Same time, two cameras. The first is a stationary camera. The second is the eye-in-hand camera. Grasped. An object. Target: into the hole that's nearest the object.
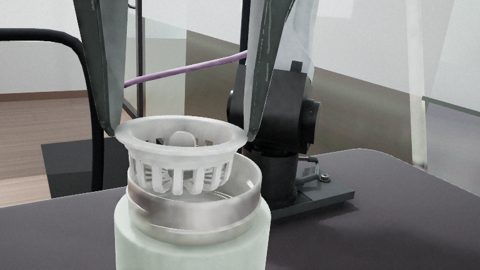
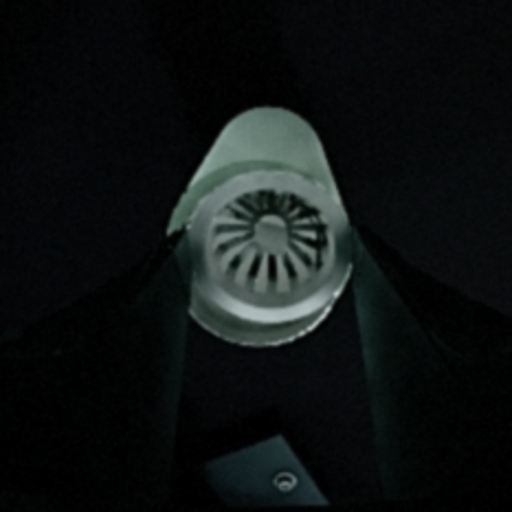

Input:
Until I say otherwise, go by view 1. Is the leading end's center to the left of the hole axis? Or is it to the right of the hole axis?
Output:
left

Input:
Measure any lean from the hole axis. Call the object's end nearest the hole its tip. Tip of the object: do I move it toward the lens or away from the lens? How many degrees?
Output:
Away from the lens, 4°

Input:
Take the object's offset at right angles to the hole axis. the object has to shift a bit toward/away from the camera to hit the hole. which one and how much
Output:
away, 15.1 mm

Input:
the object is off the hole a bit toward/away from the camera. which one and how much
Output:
toward, 15.1 mm

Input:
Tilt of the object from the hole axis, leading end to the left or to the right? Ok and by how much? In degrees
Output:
left, 1°

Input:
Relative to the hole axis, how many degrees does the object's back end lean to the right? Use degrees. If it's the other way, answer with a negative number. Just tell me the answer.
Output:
+1
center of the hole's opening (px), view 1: x=196, y=169
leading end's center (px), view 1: x=181, y=179
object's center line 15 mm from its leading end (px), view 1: x=182, y=136
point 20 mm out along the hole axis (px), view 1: x=198, y=119
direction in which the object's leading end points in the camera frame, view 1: [-0.08, 0.96, 0.27]
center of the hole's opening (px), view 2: x=257, y=272
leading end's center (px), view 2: x=271, y=226
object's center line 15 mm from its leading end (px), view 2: x=269, y=248
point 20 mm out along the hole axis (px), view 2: x=254, y=301
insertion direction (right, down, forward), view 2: [-0.03, -0.24, 0.97]
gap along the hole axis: 3.5 mm
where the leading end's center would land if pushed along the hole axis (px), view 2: x=271, y=222
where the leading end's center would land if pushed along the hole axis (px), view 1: x=180, y=188
